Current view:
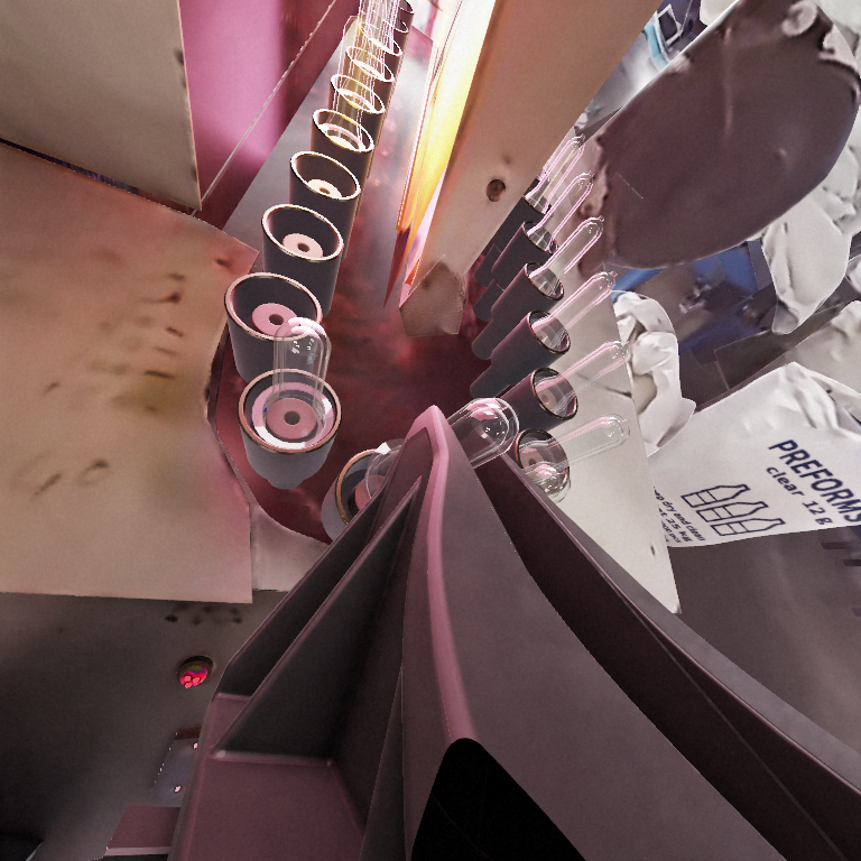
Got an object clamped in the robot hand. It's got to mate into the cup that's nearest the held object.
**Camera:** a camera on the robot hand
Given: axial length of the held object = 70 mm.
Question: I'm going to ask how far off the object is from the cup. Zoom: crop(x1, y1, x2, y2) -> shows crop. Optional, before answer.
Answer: crop(290, 330, 560, 600)
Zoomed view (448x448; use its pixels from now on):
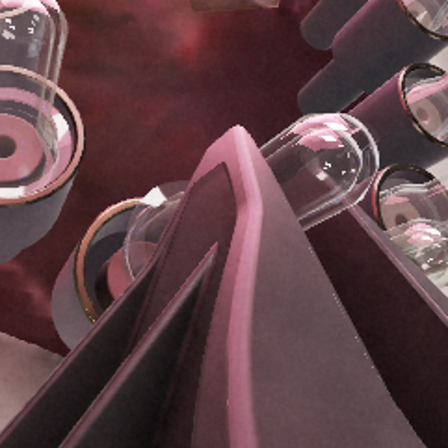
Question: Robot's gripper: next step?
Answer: Swing the object's back end 5° left, pivoting on its leading end. Shift the object 2.6 mm left. Then guide it straight in.
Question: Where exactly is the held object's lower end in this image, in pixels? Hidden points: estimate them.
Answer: (170, 259)
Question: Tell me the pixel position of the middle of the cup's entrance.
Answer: (154, 269)
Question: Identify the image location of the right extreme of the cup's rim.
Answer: (216, 276)
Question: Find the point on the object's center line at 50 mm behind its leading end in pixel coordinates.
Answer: (287, 185)
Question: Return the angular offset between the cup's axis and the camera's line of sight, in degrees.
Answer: 21°
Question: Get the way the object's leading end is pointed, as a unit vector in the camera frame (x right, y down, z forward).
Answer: [-0.50, 0.40, 0.77]
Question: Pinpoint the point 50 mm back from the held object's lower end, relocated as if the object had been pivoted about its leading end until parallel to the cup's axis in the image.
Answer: (264, 187)
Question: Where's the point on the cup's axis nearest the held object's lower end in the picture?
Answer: (159, 265)
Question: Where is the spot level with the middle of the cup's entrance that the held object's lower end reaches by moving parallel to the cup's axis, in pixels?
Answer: (164, 264)
